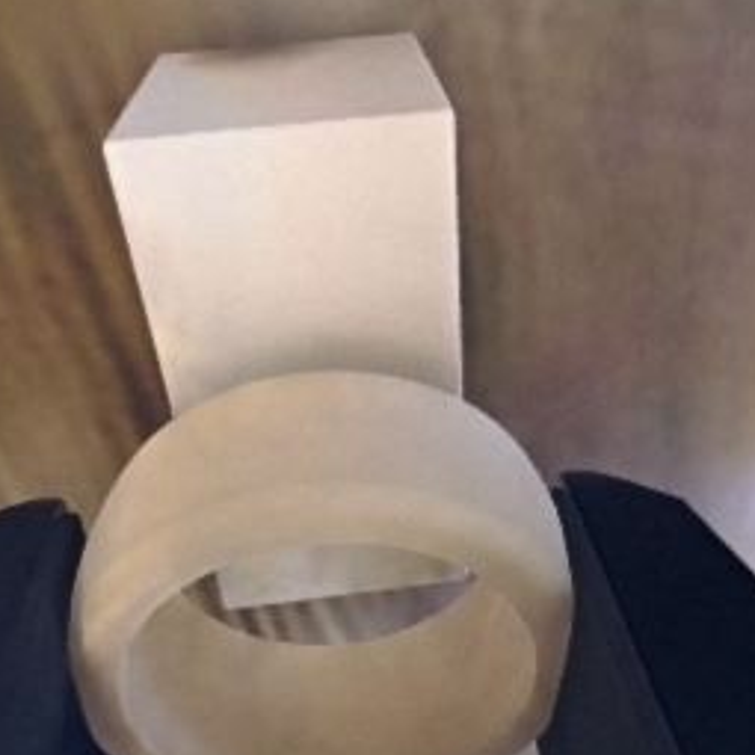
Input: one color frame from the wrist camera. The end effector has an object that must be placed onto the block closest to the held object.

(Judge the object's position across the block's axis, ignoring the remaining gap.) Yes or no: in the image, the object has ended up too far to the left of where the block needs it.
No
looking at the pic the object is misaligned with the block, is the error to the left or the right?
to the right
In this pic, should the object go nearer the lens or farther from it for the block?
Nearer
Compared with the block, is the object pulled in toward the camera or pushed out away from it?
Pushed out
